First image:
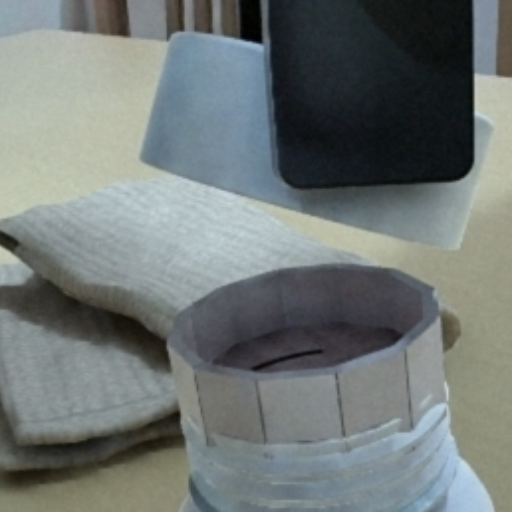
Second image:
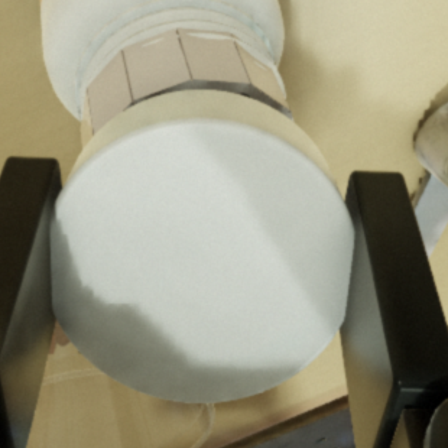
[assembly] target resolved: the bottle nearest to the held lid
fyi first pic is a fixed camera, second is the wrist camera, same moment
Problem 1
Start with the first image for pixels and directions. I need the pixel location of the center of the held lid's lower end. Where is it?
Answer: [298, 204]
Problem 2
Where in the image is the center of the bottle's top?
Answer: [302, 314]
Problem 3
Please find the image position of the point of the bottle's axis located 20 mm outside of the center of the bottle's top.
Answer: [283, 175]
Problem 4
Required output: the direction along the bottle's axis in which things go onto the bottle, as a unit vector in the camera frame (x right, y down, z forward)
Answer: [0.14, 0.88, 0.45]
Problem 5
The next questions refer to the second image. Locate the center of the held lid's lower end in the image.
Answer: [201, 225]
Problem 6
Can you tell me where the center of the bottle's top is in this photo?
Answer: [195, 167]
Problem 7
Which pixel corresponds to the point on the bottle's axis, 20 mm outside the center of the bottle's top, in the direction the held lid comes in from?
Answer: [219, 254]
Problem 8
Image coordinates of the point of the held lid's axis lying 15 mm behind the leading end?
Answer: [200, 267]
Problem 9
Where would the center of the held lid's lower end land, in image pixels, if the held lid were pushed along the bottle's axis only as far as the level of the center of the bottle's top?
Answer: [184, 161]
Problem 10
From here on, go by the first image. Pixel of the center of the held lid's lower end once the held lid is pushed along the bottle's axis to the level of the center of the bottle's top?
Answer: [312, 306]
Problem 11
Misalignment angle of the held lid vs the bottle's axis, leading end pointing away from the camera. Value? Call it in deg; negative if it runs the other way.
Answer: -15
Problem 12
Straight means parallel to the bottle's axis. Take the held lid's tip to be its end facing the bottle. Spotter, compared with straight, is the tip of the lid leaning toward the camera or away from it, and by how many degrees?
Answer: Toward the camera, 15°
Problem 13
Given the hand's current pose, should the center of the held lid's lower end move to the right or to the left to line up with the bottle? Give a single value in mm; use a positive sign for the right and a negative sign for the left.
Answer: -1.5
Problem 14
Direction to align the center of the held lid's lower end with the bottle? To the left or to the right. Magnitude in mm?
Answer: left, 1.5 mm
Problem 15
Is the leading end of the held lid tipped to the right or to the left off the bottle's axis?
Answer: left
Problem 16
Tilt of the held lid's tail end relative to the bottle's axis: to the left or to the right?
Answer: right
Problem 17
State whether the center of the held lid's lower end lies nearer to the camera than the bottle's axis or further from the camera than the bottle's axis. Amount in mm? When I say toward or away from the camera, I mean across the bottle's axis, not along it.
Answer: further, 2.3 mm
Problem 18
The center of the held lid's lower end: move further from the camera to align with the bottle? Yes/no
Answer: no
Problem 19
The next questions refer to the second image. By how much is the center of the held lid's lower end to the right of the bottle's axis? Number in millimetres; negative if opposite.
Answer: -1.7
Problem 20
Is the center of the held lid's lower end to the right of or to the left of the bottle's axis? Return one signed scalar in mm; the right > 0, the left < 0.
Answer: -1.7
